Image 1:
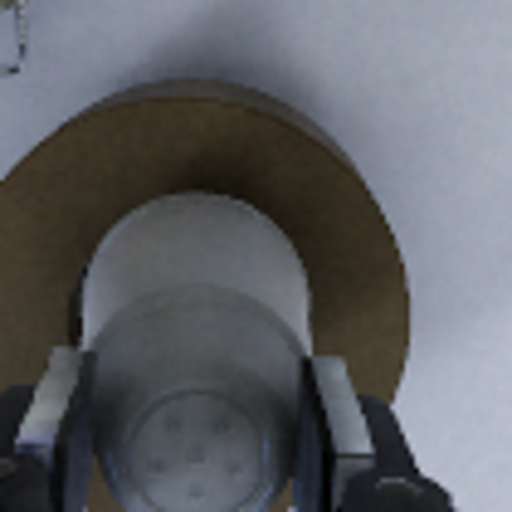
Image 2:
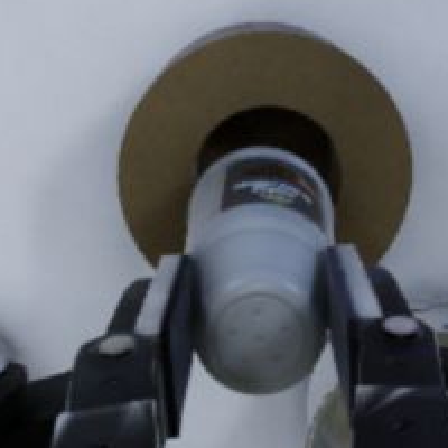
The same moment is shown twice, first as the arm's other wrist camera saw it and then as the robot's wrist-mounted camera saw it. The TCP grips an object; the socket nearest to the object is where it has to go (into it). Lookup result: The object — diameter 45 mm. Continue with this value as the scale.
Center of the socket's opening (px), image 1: (181, 324)
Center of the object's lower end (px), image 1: (195, 299)
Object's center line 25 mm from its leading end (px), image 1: (196, 343)
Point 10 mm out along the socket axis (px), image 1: (178, 339)
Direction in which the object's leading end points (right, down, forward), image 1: [0.00, -0.22, 0.98]
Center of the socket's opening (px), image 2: (267, 179)
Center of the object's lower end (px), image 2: (260, 215)
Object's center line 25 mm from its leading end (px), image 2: (260, 246)
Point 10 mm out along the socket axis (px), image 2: (269, 189)
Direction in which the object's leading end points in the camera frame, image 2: [-0.02, -0.14, 0.99]
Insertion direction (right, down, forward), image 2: [-0.07, -0.16, 0.98]
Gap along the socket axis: 9.5 mm
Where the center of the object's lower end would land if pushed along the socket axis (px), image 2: (259, 204)
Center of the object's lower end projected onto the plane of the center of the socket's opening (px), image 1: (197, 286)

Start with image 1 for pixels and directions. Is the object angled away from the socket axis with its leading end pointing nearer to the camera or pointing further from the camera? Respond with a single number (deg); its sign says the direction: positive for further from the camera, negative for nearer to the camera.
-1

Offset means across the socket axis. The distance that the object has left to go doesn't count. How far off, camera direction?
8.8 mm too close to the camera.

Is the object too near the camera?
Yes

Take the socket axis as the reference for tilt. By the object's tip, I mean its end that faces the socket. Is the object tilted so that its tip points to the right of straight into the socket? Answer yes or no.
no

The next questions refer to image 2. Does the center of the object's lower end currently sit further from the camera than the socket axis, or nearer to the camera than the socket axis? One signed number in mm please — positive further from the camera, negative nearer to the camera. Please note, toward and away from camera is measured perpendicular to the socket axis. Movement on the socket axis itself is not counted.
8.2

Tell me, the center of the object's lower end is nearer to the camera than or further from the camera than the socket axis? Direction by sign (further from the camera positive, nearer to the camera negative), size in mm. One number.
8.2
